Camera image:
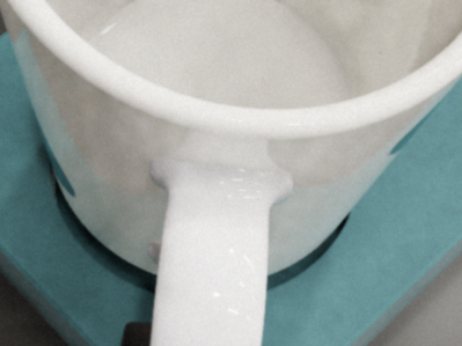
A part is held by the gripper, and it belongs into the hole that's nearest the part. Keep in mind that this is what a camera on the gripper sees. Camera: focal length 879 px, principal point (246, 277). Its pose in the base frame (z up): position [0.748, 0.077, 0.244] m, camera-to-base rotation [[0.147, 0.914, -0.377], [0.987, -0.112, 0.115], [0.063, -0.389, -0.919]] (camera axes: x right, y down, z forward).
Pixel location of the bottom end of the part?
(210, 130)
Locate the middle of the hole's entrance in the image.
(205, 157)
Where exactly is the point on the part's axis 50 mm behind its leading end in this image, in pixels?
(227, 38)
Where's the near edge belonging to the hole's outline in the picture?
(199, 301)
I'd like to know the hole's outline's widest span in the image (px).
309 px
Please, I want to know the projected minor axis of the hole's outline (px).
267 px
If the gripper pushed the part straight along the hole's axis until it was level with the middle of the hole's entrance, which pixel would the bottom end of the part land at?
(209, 156)
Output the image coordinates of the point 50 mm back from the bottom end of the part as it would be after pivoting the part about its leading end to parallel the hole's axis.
(216, 2)
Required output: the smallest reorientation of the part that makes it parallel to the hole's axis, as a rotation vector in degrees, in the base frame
[1, -10, 0]
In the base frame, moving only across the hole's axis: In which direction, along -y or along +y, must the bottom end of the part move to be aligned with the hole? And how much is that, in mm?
-y, 1.0 mm
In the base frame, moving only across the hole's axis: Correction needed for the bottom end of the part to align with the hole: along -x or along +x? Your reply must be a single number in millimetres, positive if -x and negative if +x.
-0.3
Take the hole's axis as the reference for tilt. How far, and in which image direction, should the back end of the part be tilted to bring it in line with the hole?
3° to the left
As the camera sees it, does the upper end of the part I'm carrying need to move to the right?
No
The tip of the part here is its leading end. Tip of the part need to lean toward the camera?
Yes
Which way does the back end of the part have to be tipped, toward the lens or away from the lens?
Away from the lens
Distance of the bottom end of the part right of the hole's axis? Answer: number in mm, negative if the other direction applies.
0.9
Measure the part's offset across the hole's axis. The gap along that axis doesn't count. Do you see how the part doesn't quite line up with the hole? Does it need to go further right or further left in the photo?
It needs to go further left.
